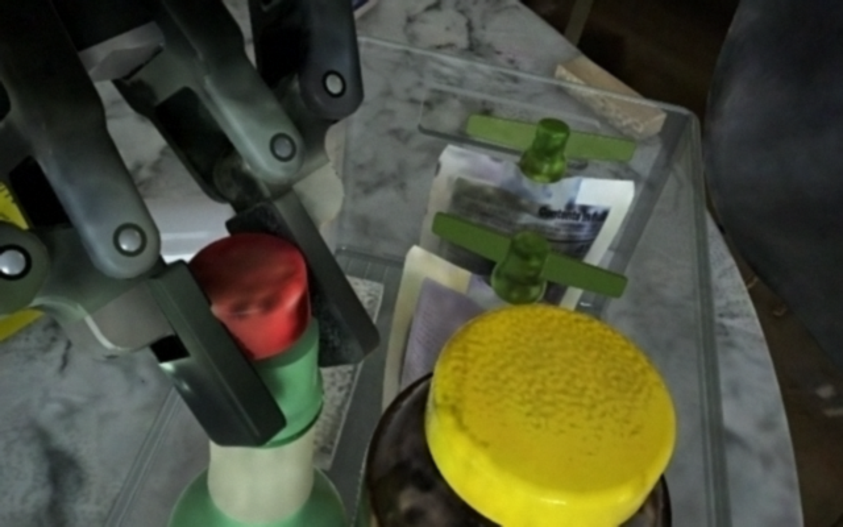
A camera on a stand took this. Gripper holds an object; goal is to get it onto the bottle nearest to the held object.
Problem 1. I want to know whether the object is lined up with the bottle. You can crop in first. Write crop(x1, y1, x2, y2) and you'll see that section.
crop(100, 180, 360, 440)
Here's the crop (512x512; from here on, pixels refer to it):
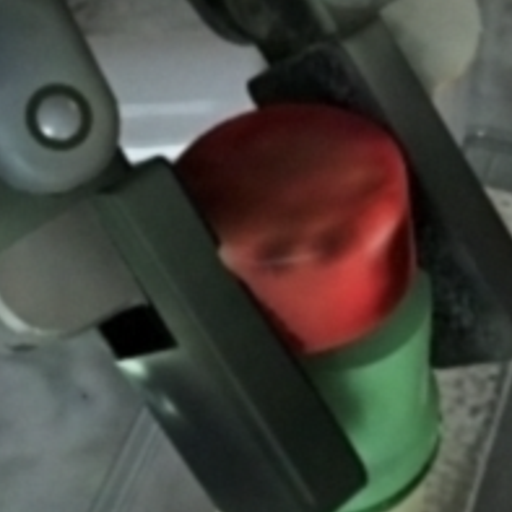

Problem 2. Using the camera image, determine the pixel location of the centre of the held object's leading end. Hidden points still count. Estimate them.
(300, 272)

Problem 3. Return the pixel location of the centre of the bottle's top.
(326, 288)

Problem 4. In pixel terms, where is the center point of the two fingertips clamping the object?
(393, 424)

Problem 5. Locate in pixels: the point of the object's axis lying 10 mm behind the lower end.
(287, 196)

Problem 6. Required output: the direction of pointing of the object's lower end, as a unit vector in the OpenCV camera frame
[0.01, 0.78, 0.63]

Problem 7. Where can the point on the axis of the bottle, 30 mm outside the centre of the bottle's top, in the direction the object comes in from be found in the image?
(331, 72)

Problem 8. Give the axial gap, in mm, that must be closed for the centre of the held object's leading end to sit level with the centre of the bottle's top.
2.8 mm

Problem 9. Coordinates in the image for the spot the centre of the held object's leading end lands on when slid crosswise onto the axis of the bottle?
(327, 270)

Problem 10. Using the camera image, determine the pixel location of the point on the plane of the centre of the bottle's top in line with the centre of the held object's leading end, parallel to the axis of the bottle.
(300, 290)

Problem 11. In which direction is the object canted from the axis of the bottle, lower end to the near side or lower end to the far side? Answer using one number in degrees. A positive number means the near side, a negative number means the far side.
7

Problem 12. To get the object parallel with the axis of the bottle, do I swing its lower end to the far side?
yes

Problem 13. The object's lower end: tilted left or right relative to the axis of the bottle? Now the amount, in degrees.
right, 8°
